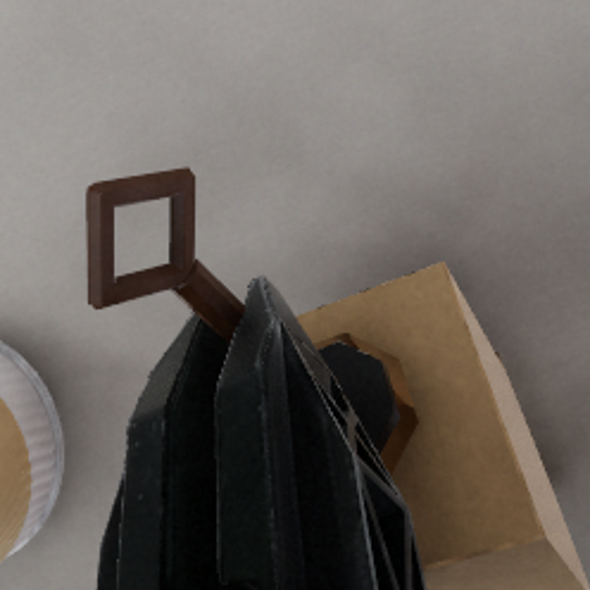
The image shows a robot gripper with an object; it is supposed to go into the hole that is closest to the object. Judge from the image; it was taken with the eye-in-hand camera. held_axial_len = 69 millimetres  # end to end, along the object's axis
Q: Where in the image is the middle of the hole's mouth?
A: (332, 415)

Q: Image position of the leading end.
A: (332, 415)

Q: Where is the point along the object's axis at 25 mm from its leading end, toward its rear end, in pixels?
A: (263, 349)

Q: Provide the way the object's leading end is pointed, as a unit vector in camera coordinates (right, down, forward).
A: [0.52, 0.62, 0.59]

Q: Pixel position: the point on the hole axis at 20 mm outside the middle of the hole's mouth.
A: (289, 374)

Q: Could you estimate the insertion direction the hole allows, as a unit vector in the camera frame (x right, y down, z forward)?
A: [0.45, 0.57, 0.69]

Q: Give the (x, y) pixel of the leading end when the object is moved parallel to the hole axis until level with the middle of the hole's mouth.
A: (340, 422)

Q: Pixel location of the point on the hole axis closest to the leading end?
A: (324, 407)

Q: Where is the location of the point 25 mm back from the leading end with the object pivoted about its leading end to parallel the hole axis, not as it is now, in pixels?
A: (275, 361)

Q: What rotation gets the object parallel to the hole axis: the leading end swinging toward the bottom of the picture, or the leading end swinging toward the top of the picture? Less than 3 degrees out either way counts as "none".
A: up

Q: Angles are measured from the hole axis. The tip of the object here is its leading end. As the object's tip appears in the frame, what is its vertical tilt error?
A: Tip tilted down

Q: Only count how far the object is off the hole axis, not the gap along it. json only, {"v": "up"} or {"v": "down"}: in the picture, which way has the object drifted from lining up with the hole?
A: {"v": "down"}

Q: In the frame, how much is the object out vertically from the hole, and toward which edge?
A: 1.7 mm, toward the bottom edge

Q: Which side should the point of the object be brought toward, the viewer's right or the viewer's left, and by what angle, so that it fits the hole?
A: The viewer's left, 5°

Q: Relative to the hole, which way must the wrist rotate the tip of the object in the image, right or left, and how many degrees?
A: Left, 5 degrees
